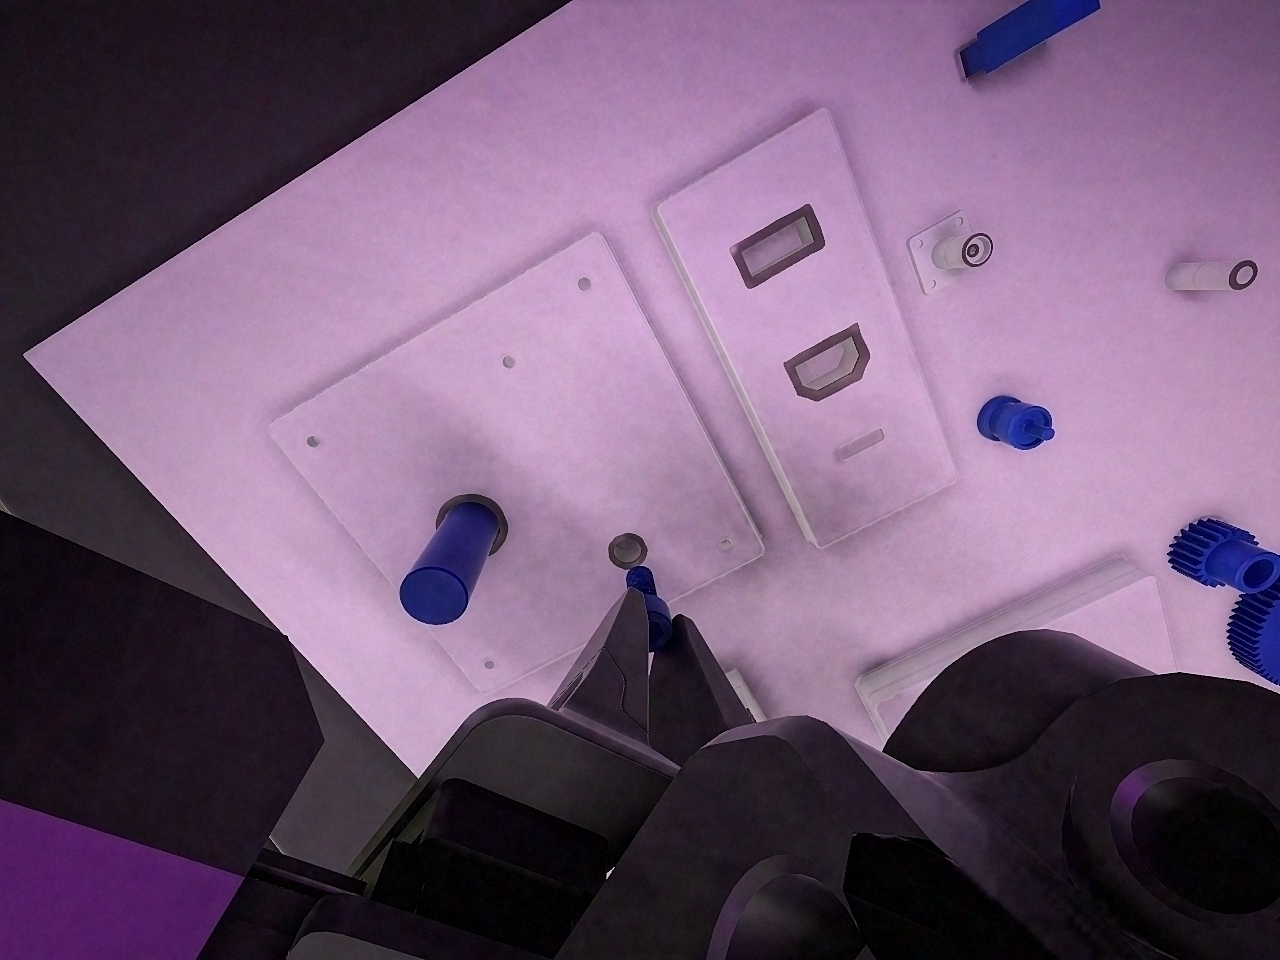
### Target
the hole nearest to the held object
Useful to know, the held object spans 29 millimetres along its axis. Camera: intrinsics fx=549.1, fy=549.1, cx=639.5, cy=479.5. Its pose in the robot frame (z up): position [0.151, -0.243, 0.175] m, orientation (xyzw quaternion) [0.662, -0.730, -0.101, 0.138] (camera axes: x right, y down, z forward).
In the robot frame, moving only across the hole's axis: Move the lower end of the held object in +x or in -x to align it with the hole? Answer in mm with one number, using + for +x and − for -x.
+2.9
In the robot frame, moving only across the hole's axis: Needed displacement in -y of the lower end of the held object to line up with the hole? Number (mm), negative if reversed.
-2.7
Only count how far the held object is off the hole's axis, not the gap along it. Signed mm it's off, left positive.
-2.7 mm
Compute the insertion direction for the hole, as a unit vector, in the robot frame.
[0.00, 0.00, -1.00]
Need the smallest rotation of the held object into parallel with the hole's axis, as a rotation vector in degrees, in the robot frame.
[0, 0, 0]
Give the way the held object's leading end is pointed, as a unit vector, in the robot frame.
[0.00, 0.00, -1.00]
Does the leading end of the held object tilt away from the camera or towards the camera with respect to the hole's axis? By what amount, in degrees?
0°
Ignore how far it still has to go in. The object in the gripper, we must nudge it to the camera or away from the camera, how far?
To the camera, 2.9 mm.
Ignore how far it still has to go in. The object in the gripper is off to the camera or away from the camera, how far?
Away from the camera, 2.9 mm.
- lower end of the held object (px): x=639, y=576
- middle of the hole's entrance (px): x=627, y=551
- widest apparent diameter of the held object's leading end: 27 px
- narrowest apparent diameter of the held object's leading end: 24 px
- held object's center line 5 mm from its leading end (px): x=640, y=585
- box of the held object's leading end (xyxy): [625, 564, 652, 588]
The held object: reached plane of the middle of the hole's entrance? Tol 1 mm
no
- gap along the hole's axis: 11.9 mm
